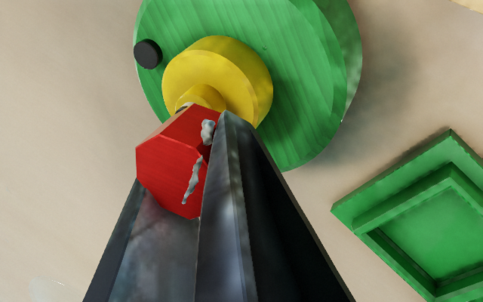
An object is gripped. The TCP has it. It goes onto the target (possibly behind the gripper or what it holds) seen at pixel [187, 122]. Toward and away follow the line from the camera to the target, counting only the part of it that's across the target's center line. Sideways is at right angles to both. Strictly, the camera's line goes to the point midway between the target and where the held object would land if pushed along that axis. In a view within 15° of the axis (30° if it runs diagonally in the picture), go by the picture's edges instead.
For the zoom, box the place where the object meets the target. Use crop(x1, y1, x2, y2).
crop(110, 50, 320, 260)
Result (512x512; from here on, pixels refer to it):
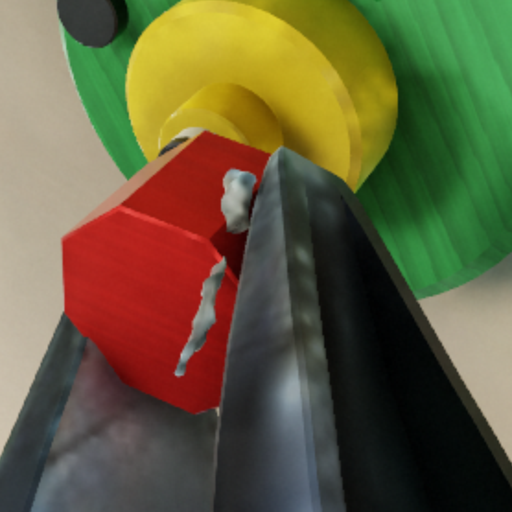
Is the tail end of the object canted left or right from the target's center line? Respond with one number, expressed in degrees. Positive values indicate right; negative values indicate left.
-1
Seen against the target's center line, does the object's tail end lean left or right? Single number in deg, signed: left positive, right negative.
1
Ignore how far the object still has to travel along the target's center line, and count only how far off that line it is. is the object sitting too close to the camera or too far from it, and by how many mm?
too close to the camera, 8.1 mm
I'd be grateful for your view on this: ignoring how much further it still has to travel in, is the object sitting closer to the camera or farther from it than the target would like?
closer
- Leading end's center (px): (239, 230)
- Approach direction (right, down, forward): [0.40, -0.53, 0.75]
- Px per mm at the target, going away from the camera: 6.9
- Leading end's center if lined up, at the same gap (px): (143, 220)
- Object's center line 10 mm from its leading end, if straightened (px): (188, 289)
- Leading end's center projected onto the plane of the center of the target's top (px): (280, 185)
